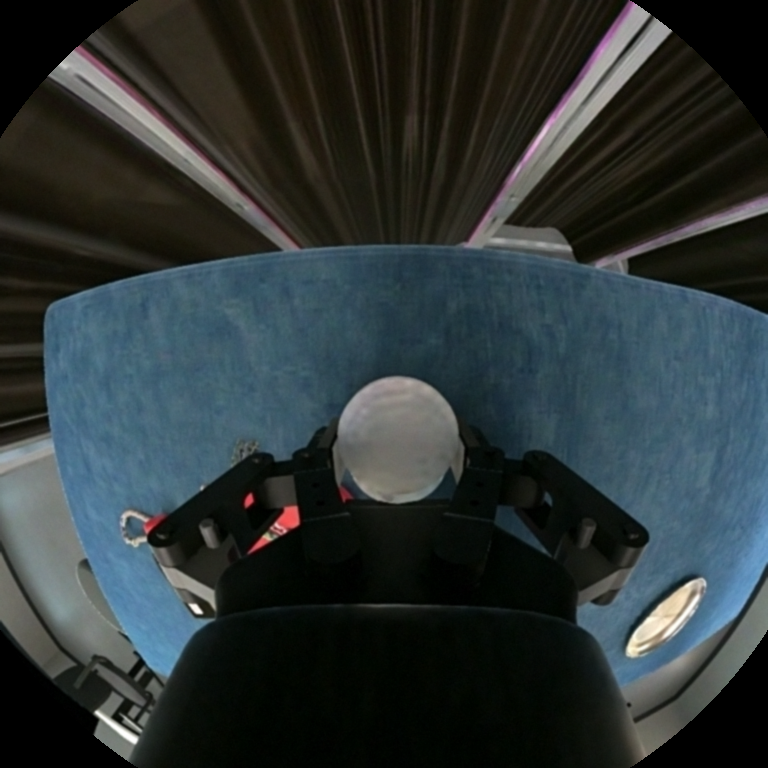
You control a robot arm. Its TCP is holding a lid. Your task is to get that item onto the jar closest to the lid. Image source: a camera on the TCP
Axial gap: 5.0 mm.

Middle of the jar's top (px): (398, 460)
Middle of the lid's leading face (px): (398, 433)
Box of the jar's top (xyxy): [347, 411, 448, 504]
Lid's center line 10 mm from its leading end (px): (398, 440)
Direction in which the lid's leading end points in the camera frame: [0.05, -0.12, 0.99]
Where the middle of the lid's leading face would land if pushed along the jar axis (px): (398, 430)
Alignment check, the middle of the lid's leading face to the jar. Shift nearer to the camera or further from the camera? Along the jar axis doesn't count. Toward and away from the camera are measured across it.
Further
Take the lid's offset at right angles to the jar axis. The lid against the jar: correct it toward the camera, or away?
away
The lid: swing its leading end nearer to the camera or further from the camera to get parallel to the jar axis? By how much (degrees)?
0°
